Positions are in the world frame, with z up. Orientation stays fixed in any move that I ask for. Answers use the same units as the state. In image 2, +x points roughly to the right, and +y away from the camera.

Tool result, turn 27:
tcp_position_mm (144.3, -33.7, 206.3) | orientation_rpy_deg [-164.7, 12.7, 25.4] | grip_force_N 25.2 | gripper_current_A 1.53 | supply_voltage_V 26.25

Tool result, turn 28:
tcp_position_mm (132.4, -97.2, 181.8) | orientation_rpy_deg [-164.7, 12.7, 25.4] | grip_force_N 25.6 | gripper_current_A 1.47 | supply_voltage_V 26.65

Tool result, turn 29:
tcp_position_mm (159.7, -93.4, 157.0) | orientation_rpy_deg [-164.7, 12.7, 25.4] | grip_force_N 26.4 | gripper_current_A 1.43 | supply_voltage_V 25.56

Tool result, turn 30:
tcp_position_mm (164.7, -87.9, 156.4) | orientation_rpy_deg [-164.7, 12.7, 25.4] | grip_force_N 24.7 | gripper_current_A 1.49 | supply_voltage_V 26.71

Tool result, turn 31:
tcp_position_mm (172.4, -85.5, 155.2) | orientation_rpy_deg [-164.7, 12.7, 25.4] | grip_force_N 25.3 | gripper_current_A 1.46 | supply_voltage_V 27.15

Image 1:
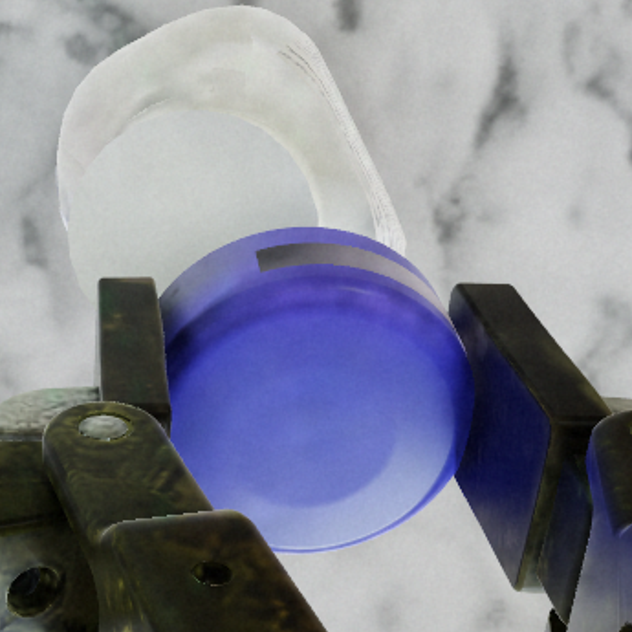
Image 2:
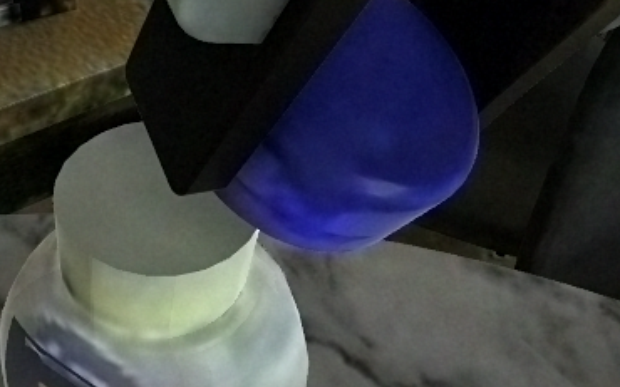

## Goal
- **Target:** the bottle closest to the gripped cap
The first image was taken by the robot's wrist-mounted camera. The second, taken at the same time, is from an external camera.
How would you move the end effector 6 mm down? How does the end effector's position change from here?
(0.0, 0.0, -6.0)
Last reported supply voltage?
27.15 V
